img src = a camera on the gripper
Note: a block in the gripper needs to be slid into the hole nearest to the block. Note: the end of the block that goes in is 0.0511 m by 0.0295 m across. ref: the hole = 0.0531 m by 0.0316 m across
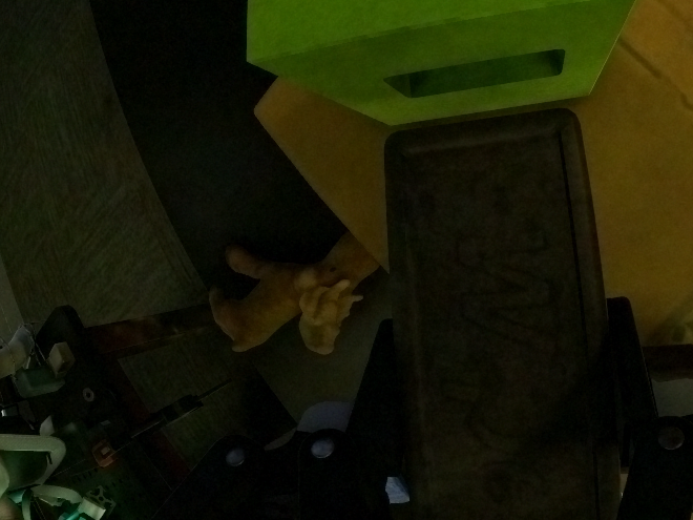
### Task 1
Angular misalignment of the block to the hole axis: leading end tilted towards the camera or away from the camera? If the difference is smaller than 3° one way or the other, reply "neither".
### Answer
away
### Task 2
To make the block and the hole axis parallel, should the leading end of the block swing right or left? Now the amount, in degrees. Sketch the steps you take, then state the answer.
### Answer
Leading end at [485, 133]
50 mm back along its center line: [503, 317]
If it were straight, that would be at [508, 311]
The difference has a component of 5.4 px left
At about 3.77 px/mm, that's 5.4 / 3.77 = 1.4 mm
Its tail end leans asin(1.4 / 50) = 2° that way, so its leading end points right
Answer: left, 2°
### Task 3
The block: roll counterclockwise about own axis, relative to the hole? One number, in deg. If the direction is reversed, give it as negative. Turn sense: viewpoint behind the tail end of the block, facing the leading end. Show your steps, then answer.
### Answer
Across its leading end, its midline runs from [402, 144] to [570, 121]
Matched to the hole, that would run from [402, 144] to [570, 121]
So it's rolled about 0°
Answer: 0
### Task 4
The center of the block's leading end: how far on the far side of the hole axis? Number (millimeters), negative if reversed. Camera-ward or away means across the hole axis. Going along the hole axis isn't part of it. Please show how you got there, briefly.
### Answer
Leading end at [485, 133], hole at [478, 76]
Gap along the axis ≈ 19.3 mm
Pushed straight in, it lands at [476, 66]
Its miss has a component of 9.8 px towards the camera
Scale that way ≈ 0.88 px/mm
Offset = 9.8 / 0.88 = 11.1 mm
Answer: -11.1
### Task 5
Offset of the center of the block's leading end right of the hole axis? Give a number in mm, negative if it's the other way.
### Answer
-0.3
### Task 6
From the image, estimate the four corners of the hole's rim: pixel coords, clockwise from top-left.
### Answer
[379, 78], [566, 47], [561, 75], [409, 99]
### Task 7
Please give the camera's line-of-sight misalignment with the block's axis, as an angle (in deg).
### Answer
72°
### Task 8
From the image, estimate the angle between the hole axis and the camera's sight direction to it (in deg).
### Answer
75°
